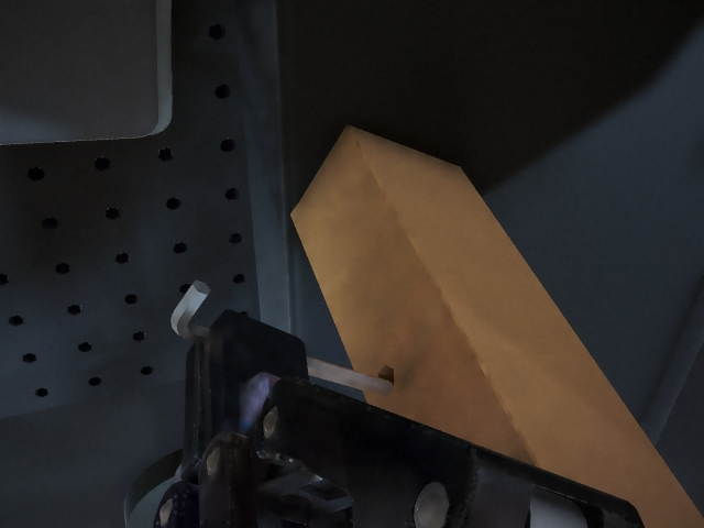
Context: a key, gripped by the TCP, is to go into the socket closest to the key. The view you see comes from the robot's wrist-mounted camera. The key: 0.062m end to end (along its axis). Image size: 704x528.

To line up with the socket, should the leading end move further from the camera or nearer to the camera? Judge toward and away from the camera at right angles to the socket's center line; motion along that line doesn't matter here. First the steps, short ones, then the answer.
Leading end at [387, 388], socket at [385, 378]
Gap along the axis ≈ 3.8 mm
Pushed straight in, it lands at [399, 390]
Its miss has a component of 14.9 px nearer to the camera
Scale that way ≈ 2.35 px/mm
Offset = 14.9 / 2.35 = 6.3 mm
Answer: Further

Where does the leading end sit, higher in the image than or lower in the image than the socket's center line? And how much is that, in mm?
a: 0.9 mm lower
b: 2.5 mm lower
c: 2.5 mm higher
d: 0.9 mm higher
b

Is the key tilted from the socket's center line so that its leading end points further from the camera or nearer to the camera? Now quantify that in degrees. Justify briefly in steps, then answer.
If it were straight, the key would be seen about 53° from end-on
It's seen about 52° from end-on
Its tail end leans 53 - 52 = 1° nearer to the camera, so its leading end points further from the camera
Answer: Further, 1 deg

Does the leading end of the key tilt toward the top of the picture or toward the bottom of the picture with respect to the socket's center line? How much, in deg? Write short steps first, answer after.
Leading end at [387, 388]
50 mm back along its center line: [215, 338]
If it were straight, that would be at [208, 359]
The difference has a component of 22.0 px toward the top of the picture
At about 4.57 px/mm, that's 22.0 / 4.57 = 4.8 mm
Its tail end leans asin(4.8 / 50) = 6° that way, so its leading end points toward the bottom of the picture
Answer: Down, 6 deg

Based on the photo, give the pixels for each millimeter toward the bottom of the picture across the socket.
3.8

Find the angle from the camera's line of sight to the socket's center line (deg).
53 deg

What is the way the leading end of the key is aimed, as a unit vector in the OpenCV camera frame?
[0.78, 0.31, 0.54]
